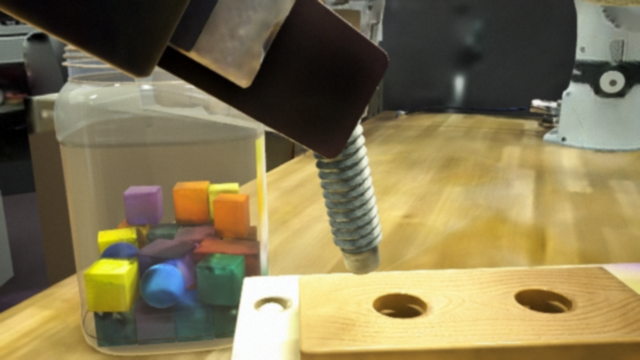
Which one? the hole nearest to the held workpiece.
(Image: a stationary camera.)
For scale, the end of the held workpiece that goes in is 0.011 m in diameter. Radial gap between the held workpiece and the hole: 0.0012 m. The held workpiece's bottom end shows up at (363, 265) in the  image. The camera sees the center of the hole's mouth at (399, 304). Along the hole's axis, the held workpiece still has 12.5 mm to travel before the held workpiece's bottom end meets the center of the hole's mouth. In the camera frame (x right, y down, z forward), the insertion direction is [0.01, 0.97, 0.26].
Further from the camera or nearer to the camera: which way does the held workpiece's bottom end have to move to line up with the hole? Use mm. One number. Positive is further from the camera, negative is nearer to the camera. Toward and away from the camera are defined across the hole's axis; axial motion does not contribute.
5

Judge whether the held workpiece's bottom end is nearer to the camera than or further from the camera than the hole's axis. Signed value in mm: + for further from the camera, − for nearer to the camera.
-5

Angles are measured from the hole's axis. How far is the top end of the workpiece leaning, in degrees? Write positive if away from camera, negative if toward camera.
-12°

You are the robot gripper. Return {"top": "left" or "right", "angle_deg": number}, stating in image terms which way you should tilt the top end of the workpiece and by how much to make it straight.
{"top": "right", "angle_deg": 10}
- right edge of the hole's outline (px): (427, 305)
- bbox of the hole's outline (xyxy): [372, 292, 427, 318]
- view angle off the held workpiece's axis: 55 degrees
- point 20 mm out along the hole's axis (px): (401, 228)
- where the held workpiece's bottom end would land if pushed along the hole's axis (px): (363, 313)
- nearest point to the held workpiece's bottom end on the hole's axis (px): (401, 258)
